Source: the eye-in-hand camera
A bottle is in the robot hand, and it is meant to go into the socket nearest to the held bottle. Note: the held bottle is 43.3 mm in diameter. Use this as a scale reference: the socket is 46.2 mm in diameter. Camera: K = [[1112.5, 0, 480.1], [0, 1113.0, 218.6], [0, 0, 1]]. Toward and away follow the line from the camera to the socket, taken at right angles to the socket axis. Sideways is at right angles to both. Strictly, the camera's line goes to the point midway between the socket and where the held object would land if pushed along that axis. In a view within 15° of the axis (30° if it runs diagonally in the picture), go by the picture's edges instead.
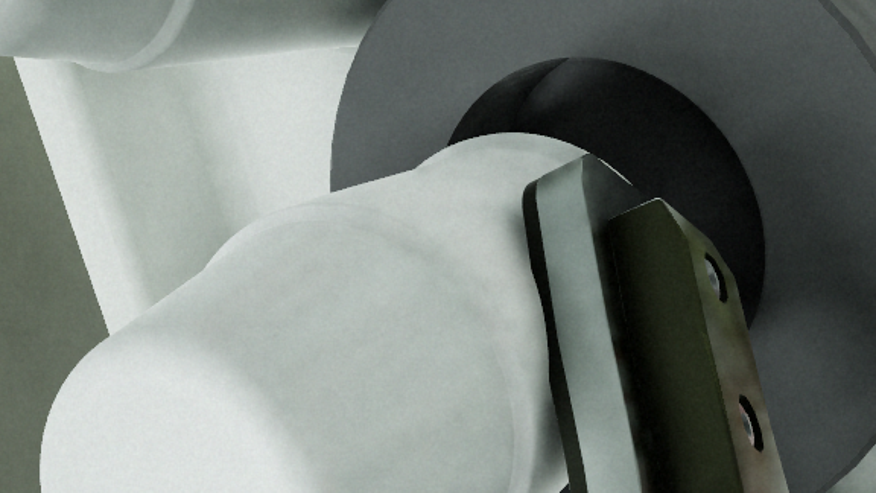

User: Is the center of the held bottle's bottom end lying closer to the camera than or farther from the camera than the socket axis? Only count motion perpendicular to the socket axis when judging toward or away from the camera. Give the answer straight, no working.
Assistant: farther

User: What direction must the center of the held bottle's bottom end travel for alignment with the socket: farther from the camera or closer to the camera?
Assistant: closer

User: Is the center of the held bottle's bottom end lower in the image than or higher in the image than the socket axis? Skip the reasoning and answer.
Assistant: lower

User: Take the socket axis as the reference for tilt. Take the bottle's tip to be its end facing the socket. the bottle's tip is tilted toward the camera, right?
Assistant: no

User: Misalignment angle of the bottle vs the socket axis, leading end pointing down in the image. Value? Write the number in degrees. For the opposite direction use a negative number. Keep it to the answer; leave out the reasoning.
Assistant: 0.5

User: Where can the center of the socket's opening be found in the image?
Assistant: [586, 239]

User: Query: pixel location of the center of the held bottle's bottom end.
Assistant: [521, 300]

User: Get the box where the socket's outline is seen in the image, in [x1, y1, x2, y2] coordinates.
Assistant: [435, 57, 765, 408]

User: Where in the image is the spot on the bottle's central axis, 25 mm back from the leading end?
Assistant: [434, 353]

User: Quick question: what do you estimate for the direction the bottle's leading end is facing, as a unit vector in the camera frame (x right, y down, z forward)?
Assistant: [0.41, -0.16, 0.90]

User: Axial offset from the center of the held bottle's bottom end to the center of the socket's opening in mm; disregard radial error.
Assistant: 5.0 mm

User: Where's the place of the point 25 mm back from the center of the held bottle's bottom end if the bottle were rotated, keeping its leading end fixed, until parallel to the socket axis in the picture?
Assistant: [410, 370]

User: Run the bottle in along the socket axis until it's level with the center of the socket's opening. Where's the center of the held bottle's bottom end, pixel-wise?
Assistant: [539, 288]

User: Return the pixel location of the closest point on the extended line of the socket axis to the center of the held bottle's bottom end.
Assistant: [568, 249]

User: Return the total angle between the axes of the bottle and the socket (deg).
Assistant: 9.1

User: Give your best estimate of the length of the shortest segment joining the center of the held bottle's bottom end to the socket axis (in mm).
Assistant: 10.3
